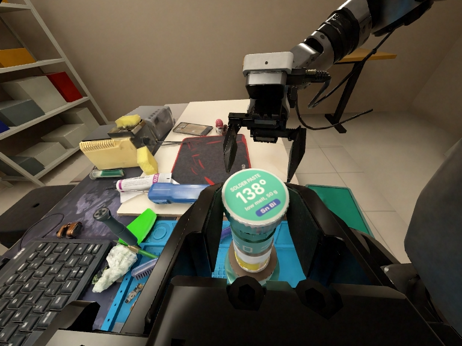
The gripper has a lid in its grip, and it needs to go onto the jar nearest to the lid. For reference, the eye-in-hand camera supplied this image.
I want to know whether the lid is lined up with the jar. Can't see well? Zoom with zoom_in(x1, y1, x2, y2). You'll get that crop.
zoom_in(190, 160, 310, 280)
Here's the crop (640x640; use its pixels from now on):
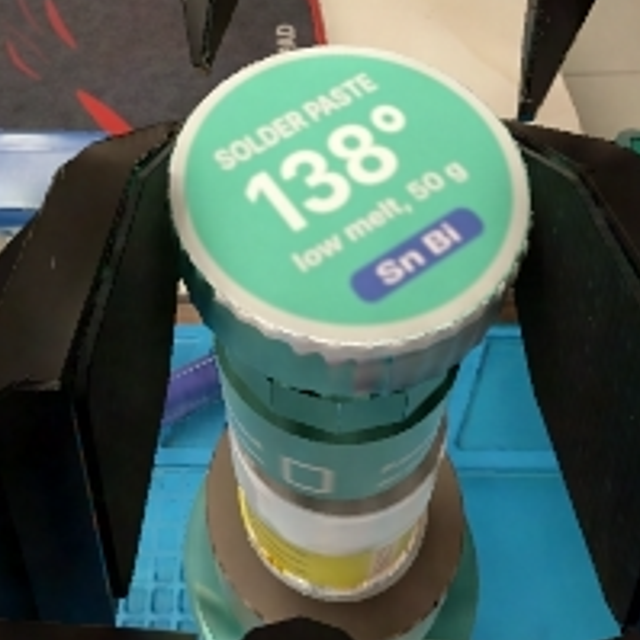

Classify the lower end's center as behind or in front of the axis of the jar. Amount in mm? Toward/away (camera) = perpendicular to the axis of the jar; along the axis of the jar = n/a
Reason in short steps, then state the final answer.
Lower end at [340, 232], jar at [337, 283]
Gap along the axis ≈ 16.2 mm
Pushed straight on, it lands at [335, 306]
Its miss has a component of 22.7 px toward the viewer
Scale that way ≈ 6.76 px/mm
Offset = 22.7 / 6.76 = 3.4 mm
Answer: 3.4 mm in front

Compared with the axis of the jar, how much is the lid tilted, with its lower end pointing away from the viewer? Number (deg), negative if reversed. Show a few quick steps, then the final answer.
If it were straight, the lid would be seen about 35° from end-on
It's seen about 31° from end-on
Its top leans 35 - 31 = 4° toward the viewer, so its lower end points away from the viewer
Answer: 4
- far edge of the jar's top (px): [342, 186]
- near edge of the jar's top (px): [329, 403]
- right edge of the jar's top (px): [464, 296]
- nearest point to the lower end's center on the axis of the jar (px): [341, 209]
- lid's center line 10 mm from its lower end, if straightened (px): [343, 177]
